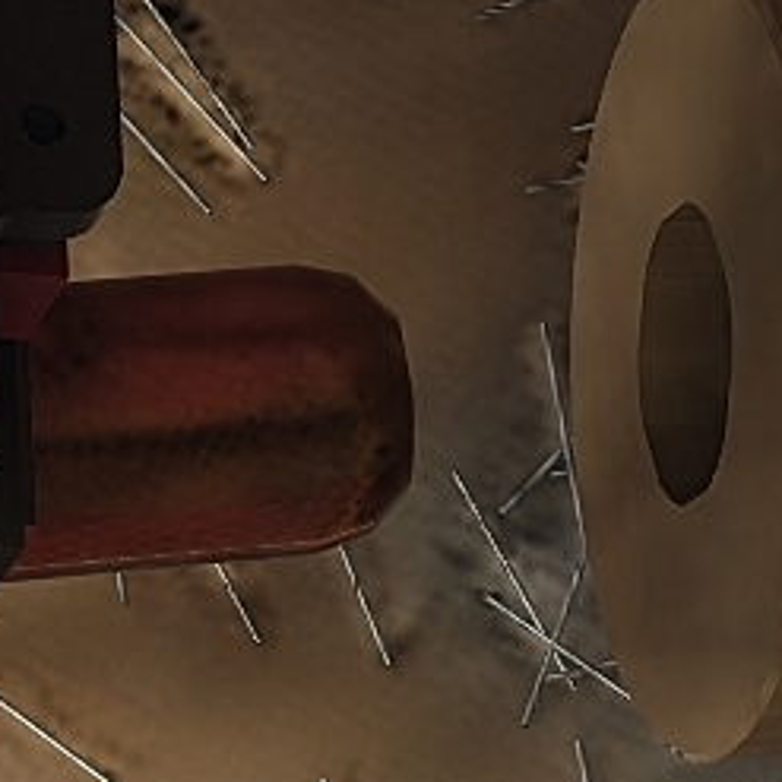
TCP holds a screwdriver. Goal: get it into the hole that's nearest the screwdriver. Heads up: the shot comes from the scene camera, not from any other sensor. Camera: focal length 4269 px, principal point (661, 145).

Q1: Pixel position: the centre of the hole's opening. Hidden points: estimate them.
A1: (683, 354)
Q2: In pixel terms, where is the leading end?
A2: (415, 399)
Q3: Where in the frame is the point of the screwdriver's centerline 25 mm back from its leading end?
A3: (63, 429)
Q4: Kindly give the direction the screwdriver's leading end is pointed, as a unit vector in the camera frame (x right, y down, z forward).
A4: [0.98, -0.08, 0.16]
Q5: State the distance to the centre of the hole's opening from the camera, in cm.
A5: 30.4 cm
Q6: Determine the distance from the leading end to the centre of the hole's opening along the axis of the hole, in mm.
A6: 18 mm
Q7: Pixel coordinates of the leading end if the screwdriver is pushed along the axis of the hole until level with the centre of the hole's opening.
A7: (648, 399)
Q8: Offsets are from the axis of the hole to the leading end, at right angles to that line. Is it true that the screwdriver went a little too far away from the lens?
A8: Yes
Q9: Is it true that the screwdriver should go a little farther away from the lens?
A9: No
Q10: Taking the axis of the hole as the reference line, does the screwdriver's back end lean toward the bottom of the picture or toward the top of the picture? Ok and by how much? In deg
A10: down, 4.9°
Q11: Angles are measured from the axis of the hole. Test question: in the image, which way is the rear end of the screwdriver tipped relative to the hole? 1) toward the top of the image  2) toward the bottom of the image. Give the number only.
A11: 2
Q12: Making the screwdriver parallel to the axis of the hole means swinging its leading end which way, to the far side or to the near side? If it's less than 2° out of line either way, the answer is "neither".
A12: far side
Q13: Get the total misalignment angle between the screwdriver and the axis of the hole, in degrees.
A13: 10.0°
